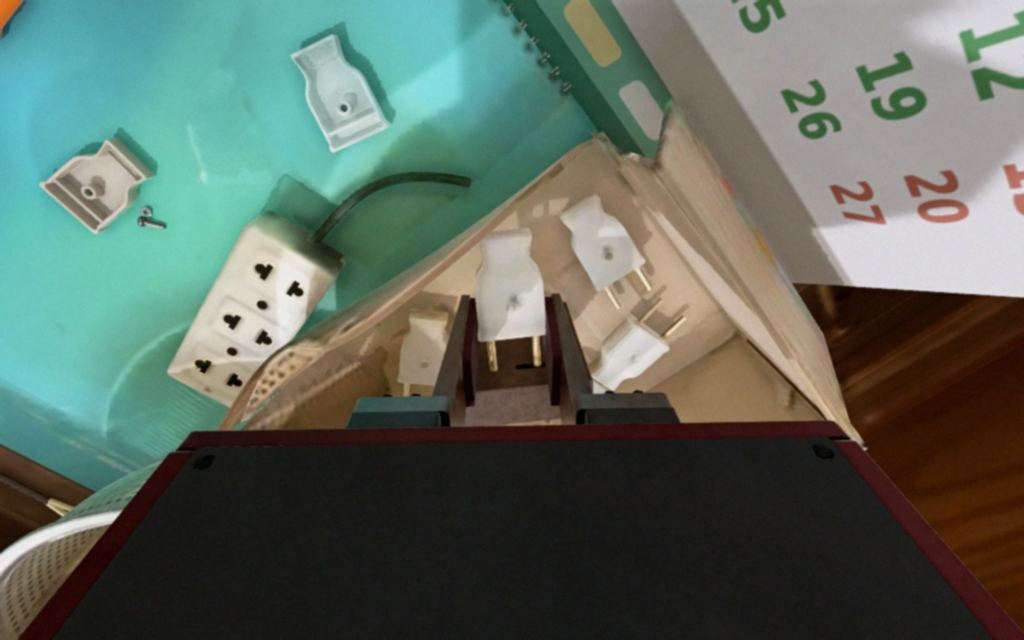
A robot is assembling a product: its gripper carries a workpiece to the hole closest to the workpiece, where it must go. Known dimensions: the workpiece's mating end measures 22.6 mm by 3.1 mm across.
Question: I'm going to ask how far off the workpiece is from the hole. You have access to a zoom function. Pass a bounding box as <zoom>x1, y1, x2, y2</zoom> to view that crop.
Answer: <zoom>410, 160, 660, 410</zoom>
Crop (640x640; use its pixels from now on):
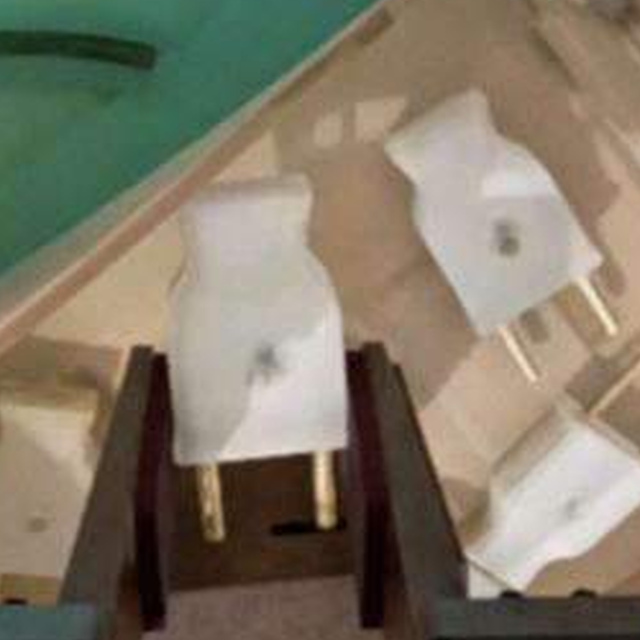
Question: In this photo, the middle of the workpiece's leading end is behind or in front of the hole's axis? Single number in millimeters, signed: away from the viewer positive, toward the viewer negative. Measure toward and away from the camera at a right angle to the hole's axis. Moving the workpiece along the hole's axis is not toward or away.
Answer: -2.8
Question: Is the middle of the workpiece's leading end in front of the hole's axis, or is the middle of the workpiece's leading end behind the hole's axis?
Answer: in front
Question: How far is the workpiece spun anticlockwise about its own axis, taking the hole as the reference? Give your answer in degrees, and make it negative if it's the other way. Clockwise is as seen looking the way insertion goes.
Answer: 1
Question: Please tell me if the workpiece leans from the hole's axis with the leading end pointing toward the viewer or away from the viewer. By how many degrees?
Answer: toward, 1°
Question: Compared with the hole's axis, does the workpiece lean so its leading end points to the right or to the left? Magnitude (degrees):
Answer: 0°
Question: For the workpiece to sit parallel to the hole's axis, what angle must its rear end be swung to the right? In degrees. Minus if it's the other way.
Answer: 0
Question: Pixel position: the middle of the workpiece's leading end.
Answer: (270, 530)
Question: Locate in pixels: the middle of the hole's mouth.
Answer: (335, 524)
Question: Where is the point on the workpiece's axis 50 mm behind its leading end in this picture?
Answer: (243, 254)
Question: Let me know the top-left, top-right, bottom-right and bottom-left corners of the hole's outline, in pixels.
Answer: (268, 525), (400, 512), (403, 524), (269, 537)
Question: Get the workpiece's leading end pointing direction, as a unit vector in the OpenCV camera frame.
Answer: [0.09, 0.89, 0.45]
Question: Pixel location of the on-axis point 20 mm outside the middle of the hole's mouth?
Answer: (328, 424)
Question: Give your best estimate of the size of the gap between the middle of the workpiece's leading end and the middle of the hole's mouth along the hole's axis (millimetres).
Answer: 1.7 mm
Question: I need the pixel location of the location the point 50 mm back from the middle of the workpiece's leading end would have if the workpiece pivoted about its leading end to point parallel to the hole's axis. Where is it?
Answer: (244, 255)
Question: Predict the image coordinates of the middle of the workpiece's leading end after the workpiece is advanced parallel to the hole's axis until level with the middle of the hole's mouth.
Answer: (271, 539)
